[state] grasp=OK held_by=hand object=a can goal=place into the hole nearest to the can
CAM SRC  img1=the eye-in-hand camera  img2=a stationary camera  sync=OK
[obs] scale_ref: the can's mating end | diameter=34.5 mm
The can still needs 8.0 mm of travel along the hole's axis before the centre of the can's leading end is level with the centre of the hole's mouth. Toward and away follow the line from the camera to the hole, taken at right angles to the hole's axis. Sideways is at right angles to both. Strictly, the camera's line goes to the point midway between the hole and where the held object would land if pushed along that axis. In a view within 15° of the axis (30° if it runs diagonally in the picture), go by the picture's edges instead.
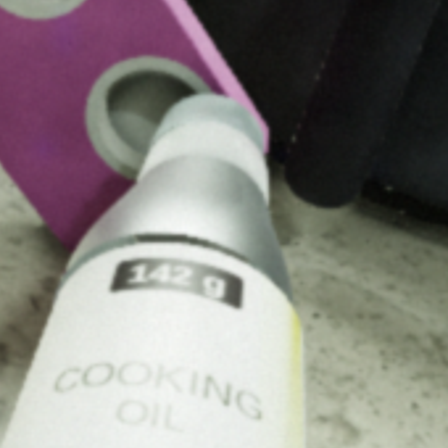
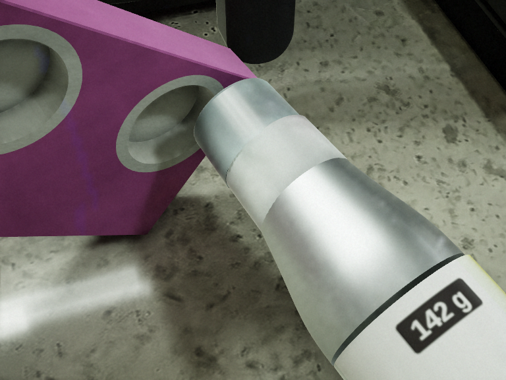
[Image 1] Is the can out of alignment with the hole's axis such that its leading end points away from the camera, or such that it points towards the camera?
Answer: Towards
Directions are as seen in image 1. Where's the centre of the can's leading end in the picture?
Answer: (211, 140)
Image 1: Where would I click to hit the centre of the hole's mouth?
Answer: (153, 123)
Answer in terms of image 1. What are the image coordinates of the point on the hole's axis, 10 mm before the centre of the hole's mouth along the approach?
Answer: (148, 135)
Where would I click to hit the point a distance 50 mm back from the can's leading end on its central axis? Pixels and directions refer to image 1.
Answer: (194, 232)
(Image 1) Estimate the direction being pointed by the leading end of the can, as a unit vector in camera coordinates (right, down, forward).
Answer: [0.01, -0.42, 0.91]
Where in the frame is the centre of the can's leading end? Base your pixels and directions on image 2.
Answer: (231, 111)
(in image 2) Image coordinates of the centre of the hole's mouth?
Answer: (173, 126)
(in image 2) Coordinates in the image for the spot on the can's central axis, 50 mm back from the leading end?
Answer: (318, 214)
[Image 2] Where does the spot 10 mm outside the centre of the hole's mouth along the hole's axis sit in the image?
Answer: (188, 144)
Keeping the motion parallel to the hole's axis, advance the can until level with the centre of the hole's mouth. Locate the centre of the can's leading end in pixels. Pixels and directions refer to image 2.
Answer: (219, 97)
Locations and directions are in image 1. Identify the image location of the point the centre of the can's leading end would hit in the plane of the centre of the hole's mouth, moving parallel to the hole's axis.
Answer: (213, 130)
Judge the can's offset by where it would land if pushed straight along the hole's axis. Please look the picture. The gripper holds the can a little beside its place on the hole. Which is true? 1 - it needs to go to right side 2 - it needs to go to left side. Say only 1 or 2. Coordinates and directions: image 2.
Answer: 2
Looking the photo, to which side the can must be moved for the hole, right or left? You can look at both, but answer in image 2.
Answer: Left
